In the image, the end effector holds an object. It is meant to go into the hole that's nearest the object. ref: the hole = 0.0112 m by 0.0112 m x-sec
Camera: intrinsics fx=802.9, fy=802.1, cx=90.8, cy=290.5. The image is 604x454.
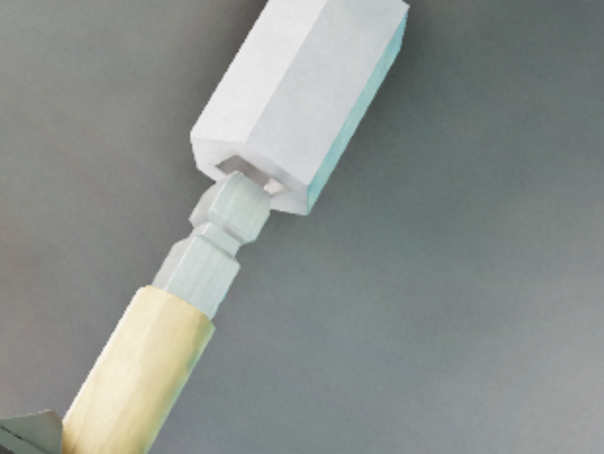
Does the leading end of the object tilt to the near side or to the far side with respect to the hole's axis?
far side
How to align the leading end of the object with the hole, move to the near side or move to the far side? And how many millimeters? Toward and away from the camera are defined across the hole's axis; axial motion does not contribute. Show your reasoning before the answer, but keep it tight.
Leading end at (245, 185), hole at (248, 176)
Gap along the axis ≈ 3.1 mm
Pushed straight in, it lands at (253, 171)
Its miss has a component of 6.4 px to the near side
Scale that way ≈ 2.01 px/mm
Offset = 6.4 / 2.01 = 3.2 mm
=> far side, 3.2 mm
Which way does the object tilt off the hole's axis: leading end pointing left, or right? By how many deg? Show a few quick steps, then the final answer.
Leading end at (245, 185)
50 mm back along its center line: (109, 427)
If it were straight, that would be at (107, 426)
The difference has a component of 2.4 px right
At about 5.88 px/mm, that's 2.4 / 5.88 = 0.4 mm
Its back end leans asin(0.4 / 50) = 0° that way
=> 0 deg
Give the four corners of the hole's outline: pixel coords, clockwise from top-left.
(213, 165), (236, 153), (286, 187), (260, 197)
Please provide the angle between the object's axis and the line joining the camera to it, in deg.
67 deg
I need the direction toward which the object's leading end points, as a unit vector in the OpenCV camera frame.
[0.50, -0.84, 0.20]
